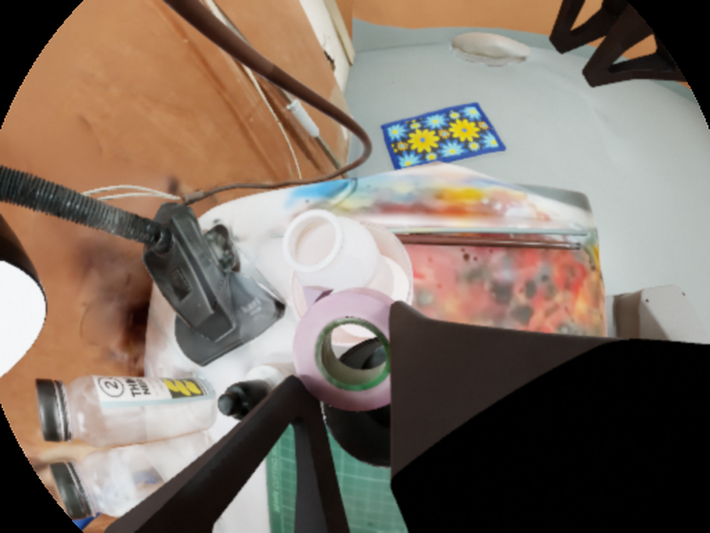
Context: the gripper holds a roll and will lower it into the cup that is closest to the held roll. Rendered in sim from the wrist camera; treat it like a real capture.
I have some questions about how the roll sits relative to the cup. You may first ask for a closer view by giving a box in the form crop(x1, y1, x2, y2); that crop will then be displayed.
crop(180, 100, 590, 510)
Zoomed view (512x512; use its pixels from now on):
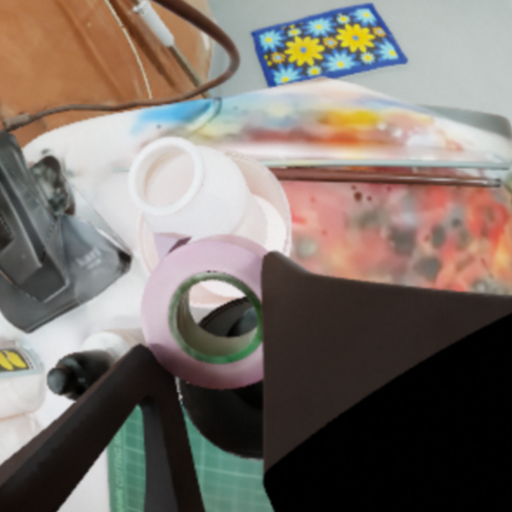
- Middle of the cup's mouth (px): (262, 383)
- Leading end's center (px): (226, 302)
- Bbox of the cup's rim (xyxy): [179, 297, 351, 459]
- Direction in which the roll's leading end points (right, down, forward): [0.22, 0.03, 0.98]
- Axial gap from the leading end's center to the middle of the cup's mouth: 17.8 mm
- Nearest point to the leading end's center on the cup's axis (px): (252, 397)
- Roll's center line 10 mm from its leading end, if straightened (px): (216, 302)
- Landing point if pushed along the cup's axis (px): (239, 302)

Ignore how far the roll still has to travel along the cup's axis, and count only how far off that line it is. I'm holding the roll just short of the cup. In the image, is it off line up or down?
up

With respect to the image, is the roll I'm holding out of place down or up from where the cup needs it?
up

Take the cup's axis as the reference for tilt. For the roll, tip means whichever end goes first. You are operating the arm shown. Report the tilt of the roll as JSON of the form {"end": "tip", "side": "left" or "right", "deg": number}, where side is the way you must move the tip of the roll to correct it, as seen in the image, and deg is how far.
{"end": "tip", "side": "right", "deg": 3.5}

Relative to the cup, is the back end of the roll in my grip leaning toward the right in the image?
Yes

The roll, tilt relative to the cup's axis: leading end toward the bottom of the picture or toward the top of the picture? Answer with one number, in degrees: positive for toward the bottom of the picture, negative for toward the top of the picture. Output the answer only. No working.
-14.3

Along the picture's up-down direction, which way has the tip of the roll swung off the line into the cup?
Upward
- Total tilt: 14.7°
